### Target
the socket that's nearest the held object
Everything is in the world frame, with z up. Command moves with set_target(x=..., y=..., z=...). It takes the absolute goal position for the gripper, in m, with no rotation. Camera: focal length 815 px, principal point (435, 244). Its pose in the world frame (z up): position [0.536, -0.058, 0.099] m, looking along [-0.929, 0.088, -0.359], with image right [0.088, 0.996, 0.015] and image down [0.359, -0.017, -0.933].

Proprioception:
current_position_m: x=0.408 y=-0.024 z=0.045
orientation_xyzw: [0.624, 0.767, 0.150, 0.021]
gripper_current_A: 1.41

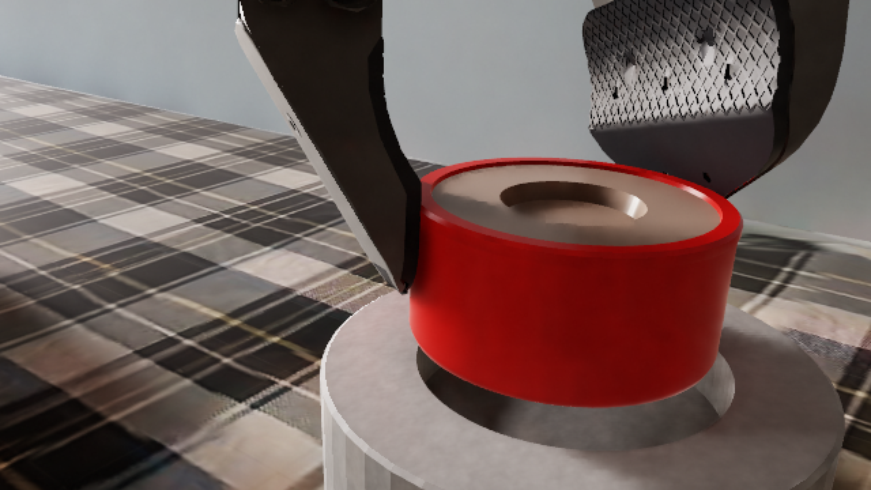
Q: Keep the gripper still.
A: set_target(x=0.408, y=-0.024, z=0.045)
